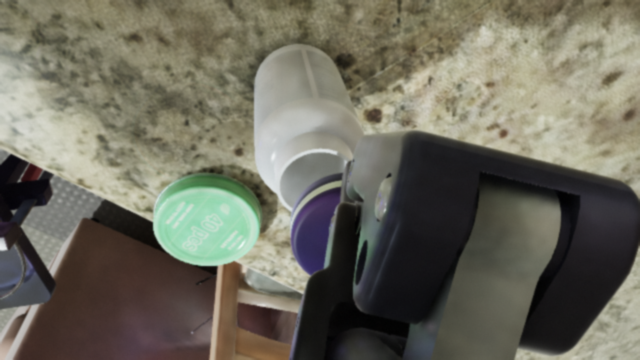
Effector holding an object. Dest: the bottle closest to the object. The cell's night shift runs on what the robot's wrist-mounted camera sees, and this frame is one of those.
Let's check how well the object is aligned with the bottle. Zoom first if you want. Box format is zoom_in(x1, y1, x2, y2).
zoom_in(230, 70, 450, 290)
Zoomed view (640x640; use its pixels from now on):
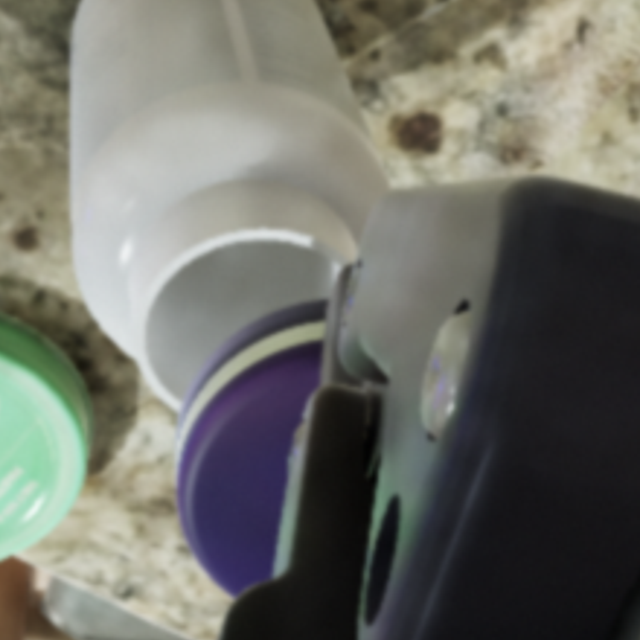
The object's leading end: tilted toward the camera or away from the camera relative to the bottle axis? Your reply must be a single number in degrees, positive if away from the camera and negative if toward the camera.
8
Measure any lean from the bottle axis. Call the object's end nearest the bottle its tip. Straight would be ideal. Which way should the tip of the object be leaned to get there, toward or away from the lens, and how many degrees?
Toward the lens, 8°
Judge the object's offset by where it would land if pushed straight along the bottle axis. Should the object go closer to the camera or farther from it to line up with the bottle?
Closer
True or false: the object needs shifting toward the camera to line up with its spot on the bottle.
True
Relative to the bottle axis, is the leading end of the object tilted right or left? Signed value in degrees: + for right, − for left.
2
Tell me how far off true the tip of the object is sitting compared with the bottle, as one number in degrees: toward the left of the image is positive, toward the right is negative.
-2°
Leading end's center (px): [333, 437]
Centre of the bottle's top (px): [255, 334]
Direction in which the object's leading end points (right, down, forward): [-0.06, -0.45, 0.89]
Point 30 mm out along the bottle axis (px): [284, 476]
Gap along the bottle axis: 22 mm
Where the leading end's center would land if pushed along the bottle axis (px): [307, 338]
